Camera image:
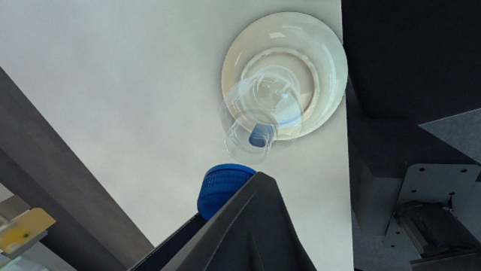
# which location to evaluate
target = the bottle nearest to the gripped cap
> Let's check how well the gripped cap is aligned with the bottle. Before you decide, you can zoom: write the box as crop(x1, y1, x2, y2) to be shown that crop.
crop(170, 80, 310, 220)
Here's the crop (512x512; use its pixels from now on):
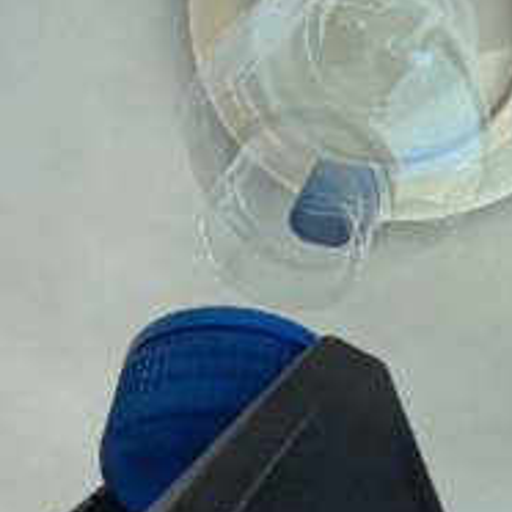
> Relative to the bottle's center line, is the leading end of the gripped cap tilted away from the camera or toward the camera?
Toward
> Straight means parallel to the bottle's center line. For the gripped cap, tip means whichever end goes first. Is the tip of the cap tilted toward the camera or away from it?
toward
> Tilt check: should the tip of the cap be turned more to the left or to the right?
right
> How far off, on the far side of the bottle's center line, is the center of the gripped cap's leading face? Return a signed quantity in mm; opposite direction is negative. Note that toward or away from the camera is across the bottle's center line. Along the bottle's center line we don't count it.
15
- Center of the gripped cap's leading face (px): [234, 377]
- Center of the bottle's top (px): [279, 243]
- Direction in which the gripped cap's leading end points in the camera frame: [0.08, -0.64, 0.77]
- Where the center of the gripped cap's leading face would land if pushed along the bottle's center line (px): [262, 315]
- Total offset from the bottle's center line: 15 mm
